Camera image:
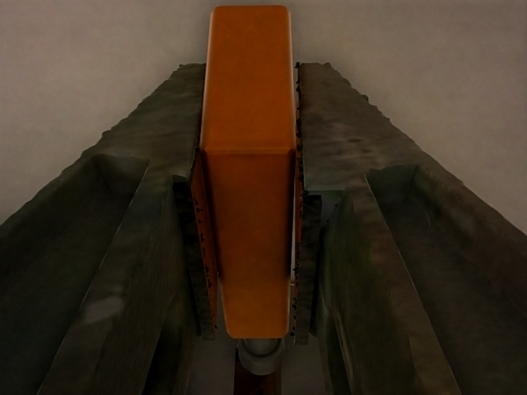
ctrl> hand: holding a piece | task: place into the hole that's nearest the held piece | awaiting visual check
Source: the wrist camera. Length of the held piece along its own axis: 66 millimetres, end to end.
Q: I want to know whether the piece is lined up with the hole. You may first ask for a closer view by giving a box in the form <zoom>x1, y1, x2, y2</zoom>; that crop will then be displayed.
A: <zoom>170, 185, 380, 395</zoom>
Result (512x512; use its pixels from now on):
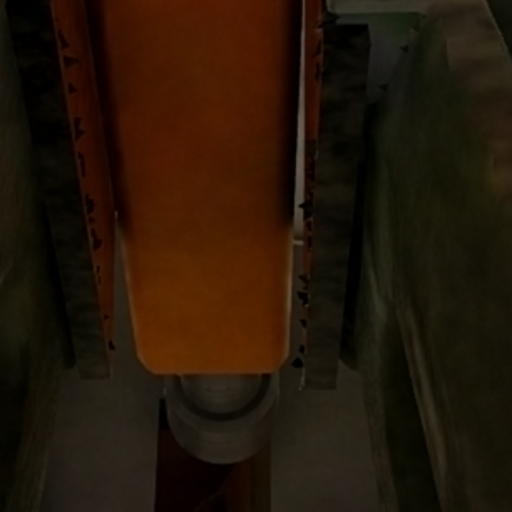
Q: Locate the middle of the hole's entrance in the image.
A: (214, 460)
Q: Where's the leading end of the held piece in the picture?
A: (222, 413)
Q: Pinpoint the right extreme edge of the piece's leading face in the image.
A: (278, 413)
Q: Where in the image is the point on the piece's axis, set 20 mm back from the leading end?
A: (217, 285)
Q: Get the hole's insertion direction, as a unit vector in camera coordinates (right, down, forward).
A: [-0.25, 0.61, 0.76]
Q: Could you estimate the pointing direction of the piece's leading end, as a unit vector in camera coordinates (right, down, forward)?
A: [0.01, 0.60, 0.80]
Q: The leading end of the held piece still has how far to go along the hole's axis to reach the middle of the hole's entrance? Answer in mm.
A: 12.8 mm
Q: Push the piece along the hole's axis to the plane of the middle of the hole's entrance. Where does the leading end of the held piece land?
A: (182, 479)
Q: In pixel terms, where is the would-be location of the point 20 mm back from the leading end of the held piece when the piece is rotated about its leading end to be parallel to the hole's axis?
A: (303, 281)
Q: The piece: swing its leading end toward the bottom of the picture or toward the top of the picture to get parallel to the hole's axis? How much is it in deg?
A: 2° down
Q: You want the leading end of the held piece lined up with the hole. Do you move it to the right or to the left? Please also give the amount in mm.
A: 2.6 mm right
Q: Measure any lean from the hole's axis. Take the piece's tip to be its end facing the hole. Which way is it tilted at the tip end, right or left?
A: right
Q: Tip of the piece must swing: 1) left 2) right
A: 1
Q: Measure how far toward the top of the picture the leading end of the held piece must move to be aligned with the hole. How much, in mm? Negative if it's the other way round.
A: 1.9
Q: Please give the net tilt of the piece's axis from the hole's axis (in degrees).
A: 16
